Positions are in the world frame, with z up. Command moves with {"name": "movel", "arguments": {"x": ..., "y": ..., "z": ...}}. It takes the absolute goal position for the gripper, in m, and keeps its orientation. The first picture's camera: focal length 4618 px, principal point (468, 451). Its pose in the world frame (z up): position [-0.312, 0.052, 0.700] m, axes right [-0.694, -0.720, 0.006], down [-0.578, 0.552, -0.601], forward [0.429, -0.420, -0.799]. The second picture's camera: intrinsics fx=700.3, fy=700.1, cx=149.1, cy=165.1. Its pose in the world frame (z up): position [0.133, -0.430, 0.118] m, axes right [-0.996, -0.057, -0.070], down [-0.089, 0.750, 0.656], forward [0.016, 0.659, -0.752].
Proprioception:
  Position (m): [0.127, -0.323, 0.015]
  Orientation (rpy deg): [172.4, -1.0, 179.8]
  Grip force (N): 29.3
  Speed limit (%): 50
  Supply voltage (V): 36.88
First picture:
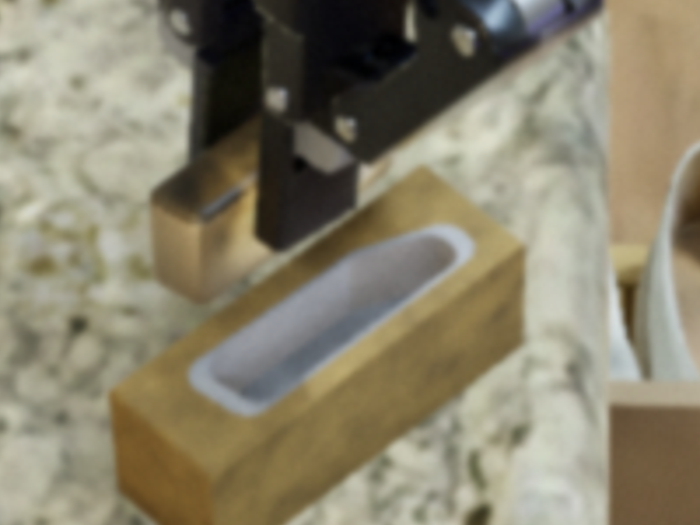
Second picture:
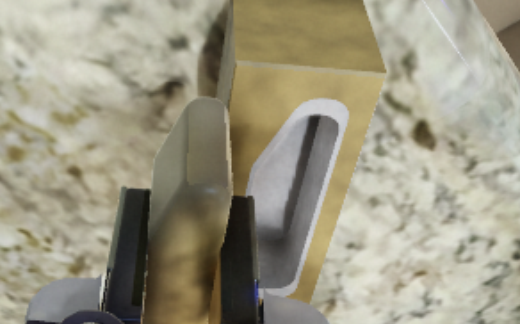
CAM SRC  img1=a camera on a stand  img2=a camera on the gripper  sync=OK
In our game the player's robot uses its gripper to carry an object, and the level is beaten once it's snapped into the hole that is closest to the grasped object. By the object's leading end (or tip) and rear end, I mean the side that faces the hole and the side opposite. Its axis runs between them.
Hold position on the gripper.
{"name": "movel", "arguments": {"x": 0.127, "y": -0.323, "z": 0.015}}
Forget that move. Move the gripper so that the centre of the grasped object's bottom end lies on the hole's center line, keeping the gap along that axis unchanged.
{"name": "movel", "arguments": {"x": 0.104, "y": -0.317, "z": 0.015}}
